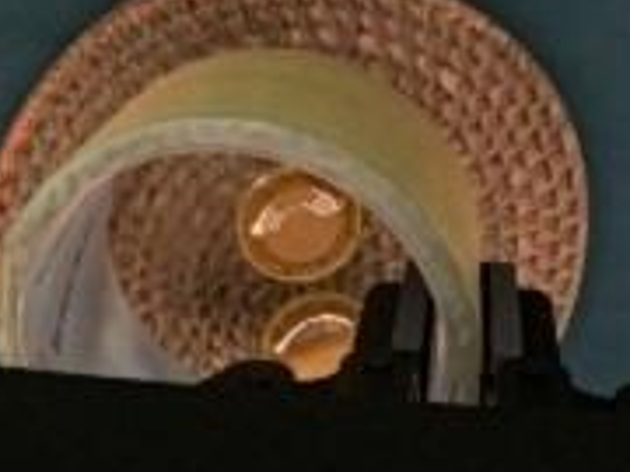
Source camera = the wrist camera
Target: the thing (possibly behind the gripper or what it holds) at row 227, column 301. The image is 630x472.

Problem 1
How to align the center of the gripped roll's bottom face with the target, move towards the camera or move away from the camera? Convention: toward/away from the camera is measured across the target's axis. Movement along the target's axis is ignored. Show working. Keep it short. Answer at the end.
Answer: Leading end at (275, 246), target at (301, 227)
Gap along the axis ≈ 20.1 mm
Pushed straight on, it lands at (266, 217)
Its miss has a component of 21.9 px towards the camera
Scale that way ≈ 3.93 px/mm
Offset = 21.9 / 3.93 = 5.6 mm
Answer: away

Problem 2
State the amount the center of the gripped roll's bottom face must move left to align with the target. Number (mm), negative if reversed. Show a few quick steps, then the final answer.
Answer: Leading end at (275, 246), target at (301, 227)
Gap along the axis ≈ 20.1 mm
Pushed straight on, it lands at (266, 217)
Its miss has a component of 29.2 px left
Scale that way ≈ 4.2 px/mm
Offset = 29.2 / 4.2 = 7.0 mm
Answer: -7.0

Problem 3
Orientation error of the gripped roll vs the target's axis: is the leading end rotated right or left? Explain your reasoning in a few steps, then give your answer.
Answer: Leading end at (275, 246)
50 mm back along its center line: (229, 353)
If it were straight, that would be at (307, 345)
The difference has a component of 76.8 px left
At about 5.61 px/mm, that's 76.8 / 5.61 = 13.7 mm
Its rear end leans asin(13.7 / 50) = 16° that way, so its leading end points right
Answer: right

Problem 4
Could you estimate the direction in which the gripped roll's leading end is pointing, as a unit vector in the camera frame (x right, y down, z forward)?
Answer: [0.16, -0.35, 0.92]

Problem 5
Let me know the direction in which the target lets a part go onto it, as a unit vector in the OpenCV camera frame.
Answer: [-0.12, -0.32, 0.94]

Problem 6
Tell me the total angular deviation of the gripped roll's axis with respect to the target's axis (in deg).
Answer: 16
